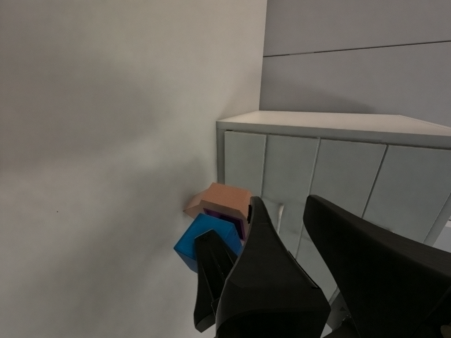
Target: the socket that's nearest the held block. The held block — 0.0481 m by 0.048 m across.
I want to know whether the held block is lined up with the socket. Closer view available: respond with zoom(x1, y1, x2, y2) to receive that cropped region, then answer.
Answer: zoom(190, 180, 290, 280)
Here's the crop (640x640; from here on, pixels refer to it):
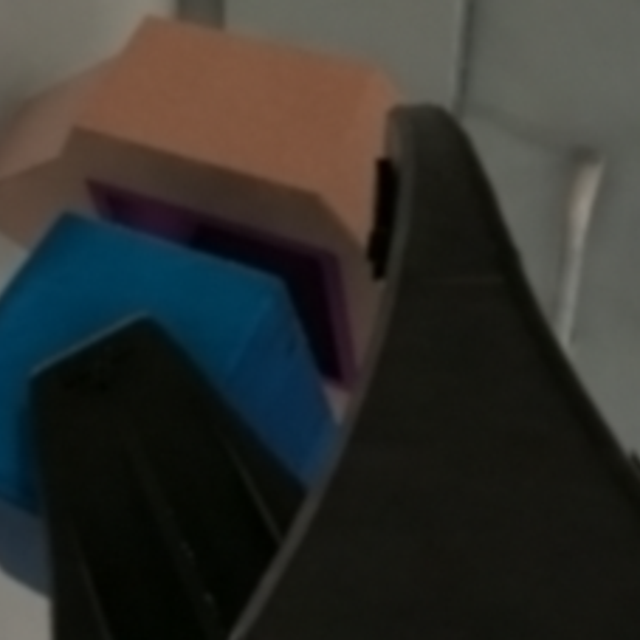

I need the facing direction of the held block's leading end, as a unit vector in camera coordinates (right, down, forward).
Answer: [0.49, -0.61, 0.62]

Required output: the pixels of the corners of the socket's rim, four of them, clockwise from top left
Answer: (103, 192), (320, 258), (343, 383), (150, 316)

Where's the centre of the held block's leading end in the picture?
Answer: (204, 319)

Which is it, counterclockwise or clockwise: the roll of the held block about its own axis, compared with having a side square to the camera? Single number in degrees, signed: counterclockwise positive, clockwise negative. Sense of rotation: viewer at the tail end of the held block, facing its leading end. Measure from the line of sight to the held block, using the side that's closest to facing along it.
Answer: +32.3

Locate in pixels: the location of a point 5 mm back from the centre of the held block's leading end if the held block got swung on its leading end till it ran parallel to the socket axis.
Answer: (192, 343)

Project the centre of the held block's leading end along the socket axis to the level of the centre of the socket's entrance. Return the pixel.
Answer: (245, 235)

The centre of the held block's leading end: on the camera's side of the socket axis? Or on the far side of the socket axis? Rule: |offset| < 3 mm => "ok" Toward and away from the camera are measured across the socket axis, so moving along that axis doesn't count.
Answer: Camera's side

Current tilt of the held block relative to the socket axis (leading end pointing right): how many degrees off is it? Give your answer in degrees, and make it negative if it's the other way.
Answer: +4.9

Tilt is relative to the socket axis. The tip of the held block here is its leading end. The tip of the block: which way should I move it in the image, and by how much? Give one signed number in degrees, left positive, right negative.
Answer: 4.9°

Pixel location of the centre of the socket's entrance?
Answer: (226, 290)

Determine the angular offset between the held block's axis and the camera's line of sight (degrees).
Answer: 67.8

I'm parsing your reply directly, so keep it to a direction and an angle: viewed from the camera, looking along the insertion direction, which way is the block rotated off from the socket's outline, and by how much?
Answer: counterclockwise 8.0°

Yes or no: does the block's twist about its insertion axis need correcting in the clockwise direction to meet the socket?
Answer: Yes
